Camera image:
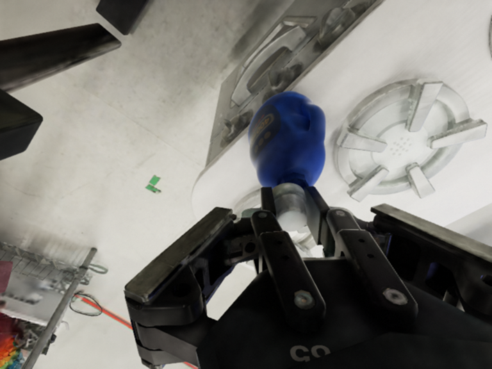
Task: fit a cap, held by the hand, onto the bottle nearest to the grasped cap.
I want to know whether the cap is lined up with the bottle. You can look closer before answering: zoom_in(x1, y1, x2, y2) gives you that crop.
zoom_in(230, 140, 330, 240)
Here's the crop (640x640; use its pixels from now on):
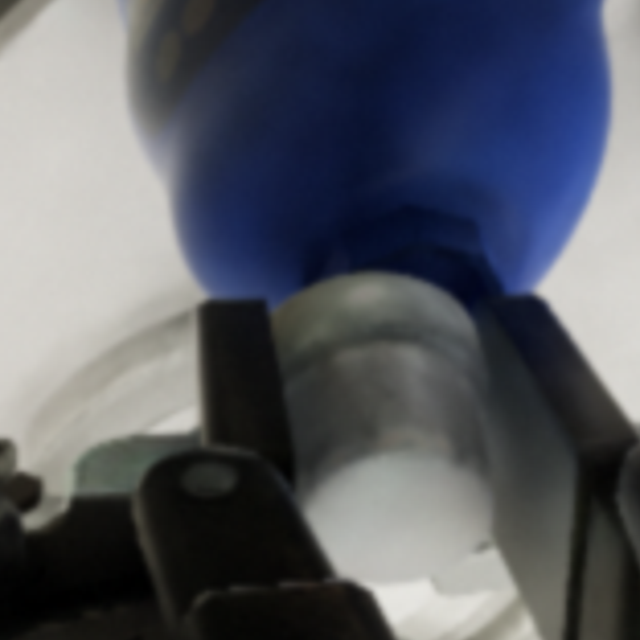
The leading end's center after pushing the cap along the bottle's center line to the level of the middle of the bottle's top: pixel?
(357, 346)
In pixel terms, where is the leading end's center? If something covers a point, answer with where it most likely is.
(361, 361)
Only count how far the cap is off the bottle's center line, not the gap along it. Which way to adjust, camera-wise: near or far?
Near.
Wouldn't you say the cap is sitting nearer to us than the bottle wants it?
No
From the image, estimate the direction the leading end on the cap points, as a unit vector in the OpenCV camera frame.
[-0.02, -0.60, 0.80]
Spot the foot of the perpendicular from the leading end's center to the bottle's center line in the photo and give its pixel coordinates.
(422, 332)
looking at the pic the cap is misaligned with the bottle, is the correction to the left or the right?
to the right
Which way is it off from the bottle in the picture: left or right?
Left
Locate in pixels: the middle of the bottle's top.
(418, 317)
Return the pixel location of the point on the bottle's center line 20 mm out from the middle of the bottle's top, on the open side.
(453, 447)
